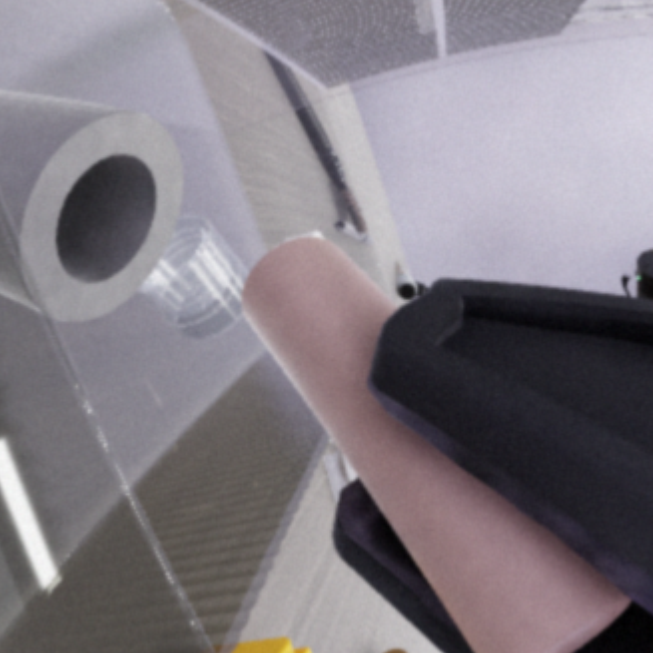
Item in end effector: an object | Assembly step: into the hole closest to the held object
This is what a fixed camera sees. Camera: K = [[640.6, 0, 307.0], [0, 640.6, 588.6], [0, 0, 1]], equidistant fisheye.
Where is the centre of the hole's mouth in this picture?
(109, 219)

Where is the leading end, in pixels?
(295, 287)

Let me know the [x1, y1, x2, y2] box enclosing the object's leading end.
[240, 236, 347, 333]

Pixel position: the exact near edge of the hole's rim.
(62, 204)

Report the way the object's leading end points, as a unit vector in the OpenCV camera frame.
[-0.46, -0.80, 0.39]

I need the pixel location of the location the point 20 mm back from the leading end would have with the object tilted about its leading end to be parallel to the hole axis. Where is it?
(470, 372)

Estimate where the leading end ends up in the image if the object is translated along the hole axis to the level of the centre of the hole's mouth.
(110, 215)

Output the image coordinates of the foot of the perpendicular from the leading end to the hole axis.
(293, 291)

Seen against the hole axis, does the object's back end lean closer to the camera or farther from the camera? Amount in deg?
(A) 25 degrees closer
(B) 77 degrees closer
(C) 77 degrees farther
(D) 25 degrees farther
A

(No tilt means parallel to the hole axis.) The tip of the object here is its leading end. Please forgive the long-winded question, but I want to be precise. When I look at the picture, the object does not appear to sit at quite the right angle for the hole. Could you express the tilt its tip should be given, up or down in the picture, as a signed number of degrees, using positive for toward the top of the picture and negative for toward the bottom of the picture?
-17°
